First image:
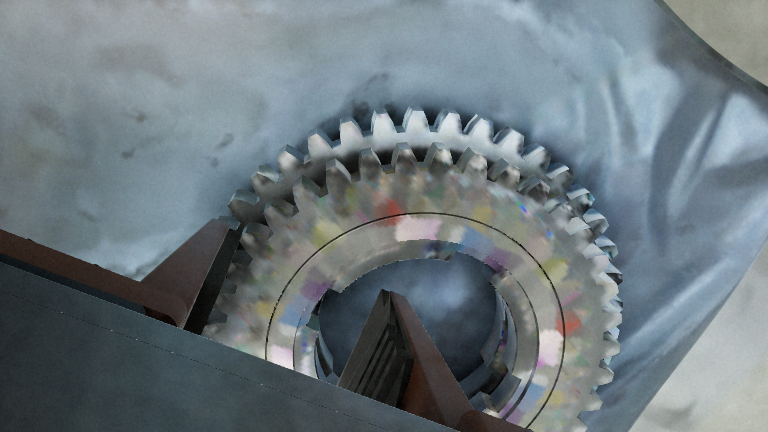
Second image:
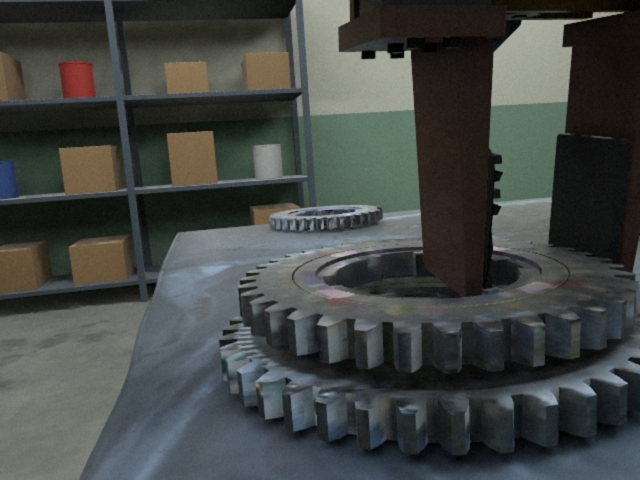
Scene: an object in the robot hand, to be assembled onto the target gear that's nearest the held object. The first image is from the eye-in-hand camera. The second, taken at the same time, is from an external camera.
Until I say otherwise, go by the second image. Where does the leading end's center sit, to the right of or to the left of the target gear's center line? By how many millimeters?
0.0 mm
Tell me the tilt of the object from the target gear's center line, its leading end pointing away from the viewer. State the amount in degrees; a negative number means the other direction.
1
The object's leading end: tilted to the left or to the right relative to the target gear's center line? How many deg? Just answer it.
1° left
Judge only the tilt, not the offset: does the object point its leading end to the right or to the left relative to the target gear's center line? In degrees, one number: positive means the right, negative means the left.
-1
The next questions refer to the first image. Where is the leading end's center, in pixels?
(412, 335)
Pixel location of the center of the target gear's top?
(412, 328)
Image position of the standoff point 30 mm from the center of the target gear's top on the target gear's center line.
(431, 402)
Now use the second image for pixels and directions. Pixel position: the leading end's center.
(425, 302)
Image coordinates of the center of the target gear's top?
(425, 313)
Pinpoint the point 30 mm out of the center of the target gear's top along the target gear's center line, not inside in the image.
(421, 199)
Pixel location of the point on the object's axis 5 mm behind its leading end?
(424, 284)
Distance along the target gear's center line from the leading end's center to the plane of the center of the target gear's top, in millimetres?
2.9 mm
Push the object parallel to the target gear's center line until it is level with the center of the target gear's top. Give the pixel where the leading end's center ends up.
(425, 313)
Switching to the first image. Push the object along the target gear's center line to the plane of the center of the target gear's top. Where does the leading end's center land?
(411, 329)
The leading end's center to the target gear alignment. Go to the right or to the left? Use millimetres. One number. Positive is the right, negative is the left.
0.4
